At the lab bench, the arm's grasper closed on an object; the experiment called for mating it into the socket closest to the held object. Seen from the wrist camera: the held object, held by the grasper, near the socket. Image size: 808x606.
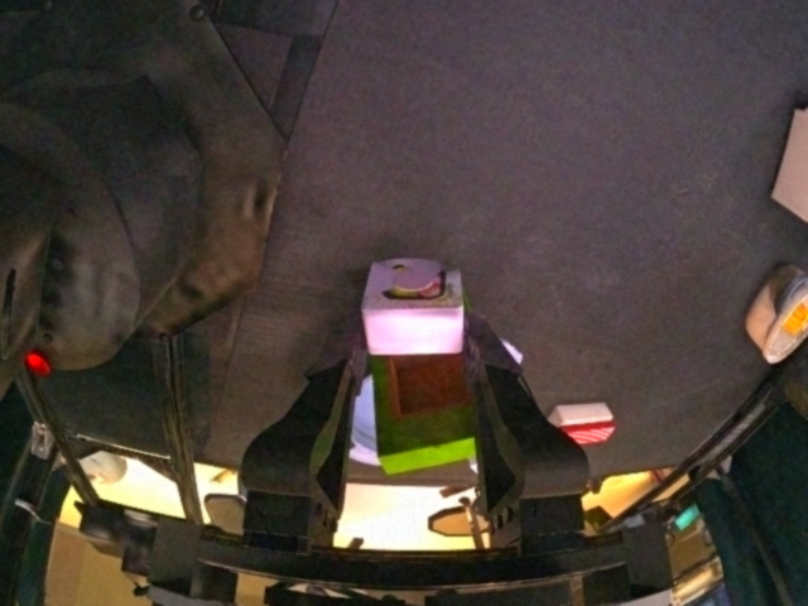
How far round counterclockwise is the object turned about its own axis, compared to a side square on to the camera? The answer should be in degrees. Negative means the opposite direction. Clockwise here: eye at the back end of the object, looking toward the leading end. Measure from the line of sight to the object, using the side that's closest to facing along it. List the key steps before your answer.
Across its leading end, its midline runs from (373, 324) to (460, 323)
Square to the camera, that would run from (373, 327) to (459, 320)
So it's rolled about 5° clockwise
Answer: -5
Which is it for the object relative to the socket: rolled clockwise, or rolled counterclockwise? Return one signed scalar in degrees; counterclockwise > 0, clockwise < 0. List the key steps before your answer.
Across its leading end, its midline runs from (373, 324) to (460, 323)
Matched to the socket, that would run from (373, 328) to (459, 319)
So it's rolled about 8° clockwise
Answer: -8
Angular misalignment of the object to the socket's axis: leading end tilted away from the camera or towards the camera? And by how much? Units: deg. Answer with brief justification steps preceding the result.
If it were straight, the object would be seen about 48° from end-on
It's seen about 52° from end-on
Its back end leans 52 - 48 = 4° away from the camera, so its leading end points towards the camera
Answer: 4° towards
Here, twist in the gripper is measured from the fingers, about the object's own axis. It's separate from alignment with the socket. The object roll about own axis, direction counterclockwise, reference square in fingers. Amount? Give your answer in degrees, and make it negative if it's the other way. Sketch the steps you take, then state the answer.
Across its leading end, its midline runs from (373, 324) to (460, 323)
Square in the fingers, that would run from (373, 326) to (460, 321)
So it's rolled about 3° clockwise
Answer: -3
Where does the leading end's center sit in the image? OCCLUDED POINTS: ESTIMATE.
(416, 324)
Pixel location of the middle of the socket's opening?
(431, 373)
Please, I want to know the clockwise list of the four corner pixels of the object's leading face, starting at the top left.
(378, 299), (458, 297), (462, 353), (368, 355)
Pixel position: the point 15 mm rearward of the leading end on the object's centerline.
(414, 294)
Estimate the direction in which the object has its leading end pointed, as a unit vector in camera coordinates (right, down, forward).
[0.07, 0.82, 0.57]
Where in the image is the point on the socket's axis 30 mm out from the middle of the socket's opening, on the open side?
(419, 329)
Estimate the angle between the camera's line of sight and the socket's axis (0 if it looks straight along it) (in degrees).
41
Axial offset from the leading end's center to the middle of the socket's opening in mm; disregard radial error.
33.1 mm
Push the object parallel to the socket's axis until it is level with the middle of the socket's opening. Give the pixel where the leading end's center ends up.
(430, 373)
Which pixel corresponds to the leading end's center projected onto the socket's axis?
(418, 323)
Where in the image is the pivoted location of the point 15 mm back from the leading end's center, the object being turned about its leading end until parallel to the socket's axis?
(409, 297)
